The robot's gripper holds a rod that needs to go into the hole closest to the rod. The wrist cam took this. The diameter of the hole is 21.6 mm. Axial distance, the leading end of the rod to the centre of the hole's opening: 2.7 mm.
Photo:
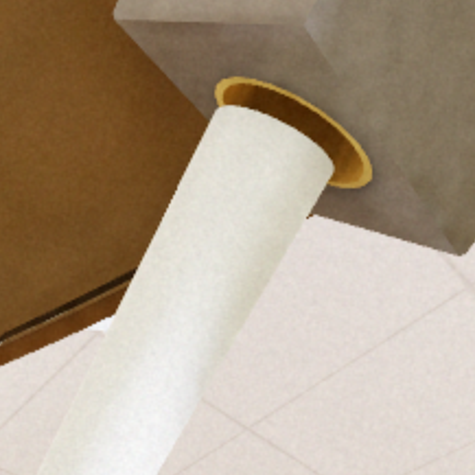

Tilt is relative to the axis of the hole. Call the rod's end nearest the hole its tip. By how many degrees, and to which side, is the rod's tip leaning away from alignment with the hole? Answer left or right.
3 degrees, left
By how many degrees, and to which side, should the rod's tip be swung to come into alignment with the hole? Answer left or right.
3 degrees, right
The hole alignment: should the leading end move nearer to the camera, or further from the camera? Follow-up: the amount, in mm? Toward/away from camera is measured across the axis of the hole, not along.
further, 3.8 mm
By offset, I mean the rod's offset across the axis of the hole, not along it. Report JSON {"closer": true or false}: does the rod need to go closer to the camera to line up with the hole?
{"closer": false}
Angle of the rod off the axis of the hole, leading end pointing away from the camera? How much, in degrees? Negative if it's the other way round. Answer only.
-1
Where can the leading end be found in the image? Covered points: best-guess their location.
(273, 143)
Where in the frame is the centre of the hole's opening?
(291, 136)
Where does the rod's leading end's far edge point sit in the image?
(264, 159)
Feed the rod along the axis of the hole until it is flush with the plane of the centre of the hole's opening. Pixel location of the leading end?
(287, 120)
